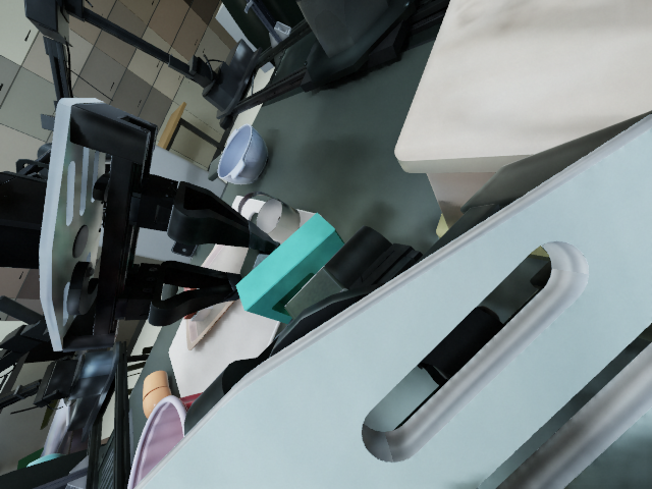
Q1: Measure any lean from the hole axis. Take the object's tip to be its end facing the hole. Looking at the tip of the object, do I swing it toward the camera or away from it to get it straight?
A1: Away
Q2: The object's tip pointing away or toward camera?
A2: toward
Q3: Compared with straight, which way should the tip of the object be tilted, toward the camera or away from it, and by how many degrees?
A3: Away from the camera, 13°
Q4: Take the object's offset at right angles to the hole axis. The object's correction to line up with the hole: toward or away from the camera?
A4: Away
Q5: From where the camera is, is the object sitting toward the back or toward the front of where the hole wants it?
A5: front
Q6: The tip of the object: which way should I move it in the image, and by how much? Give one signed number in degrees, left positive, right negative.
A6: -6°
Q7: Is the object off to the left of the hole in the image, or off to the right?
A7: It's off to the right.
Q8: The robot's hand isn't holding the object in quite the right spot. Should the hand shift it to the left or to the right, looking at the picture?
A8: It should shift it to the left.
